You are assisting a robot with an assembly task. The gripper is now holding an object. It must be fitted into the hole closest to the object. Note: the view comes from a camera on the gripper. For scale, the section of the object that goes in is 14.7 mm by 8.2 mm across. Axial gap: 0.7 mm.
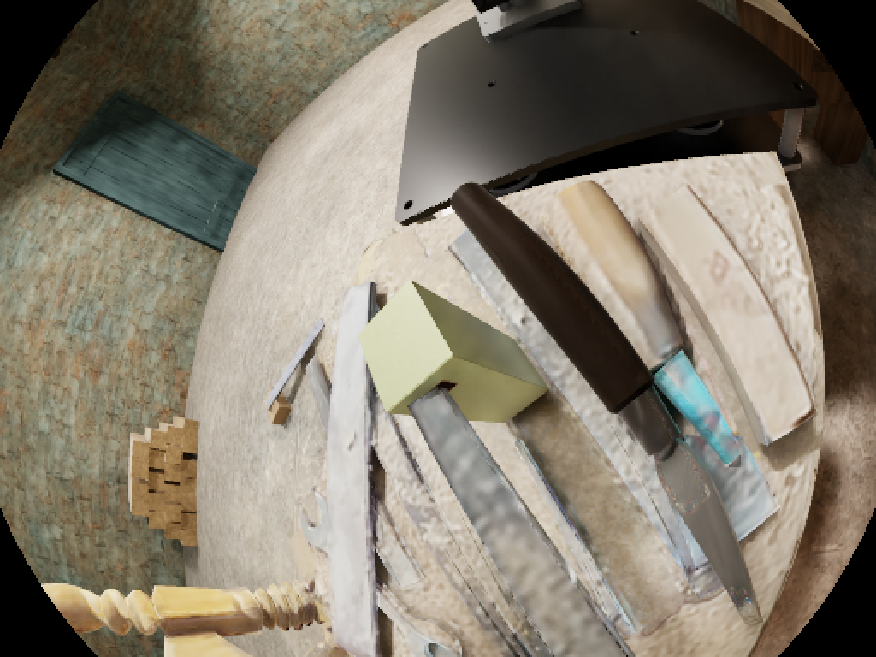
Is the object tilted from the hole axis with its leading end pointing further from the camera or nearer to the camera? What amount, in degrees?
Nearer, 2°

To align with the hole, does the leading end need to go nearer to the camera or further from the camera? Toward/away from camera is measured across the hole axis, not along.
Further

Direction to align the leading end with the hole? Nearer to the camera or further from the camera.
Further

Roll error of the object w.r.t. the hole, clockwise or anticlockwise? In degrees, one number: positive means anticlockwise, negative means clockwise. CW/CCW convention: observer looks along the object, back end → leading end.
-10

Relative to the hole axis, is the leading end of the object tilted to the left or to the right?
Left

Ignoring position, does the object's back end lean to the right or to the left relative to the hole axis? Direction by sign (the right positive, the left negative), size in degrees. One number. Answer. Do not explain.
5

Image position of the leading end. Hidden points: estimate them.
(426, 396)

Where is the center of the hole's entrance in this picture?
(435, 395)

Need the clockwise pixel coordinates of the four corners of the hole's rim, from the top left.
(412, 405), (442, 380), (457, 384), (428, 407)

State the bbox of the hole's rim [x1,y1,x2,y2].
[412, 380, 457, 407]

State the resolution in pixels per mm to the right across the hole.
2.8

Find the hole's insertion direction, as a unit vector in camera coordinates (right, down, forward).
[-0.40, -0.71, 0.58]

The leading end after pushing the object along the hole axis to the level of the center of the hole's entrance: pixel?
(425, 394)

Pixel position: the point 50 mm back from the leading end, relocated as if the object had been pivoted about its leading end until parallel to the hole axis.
(492, 528)
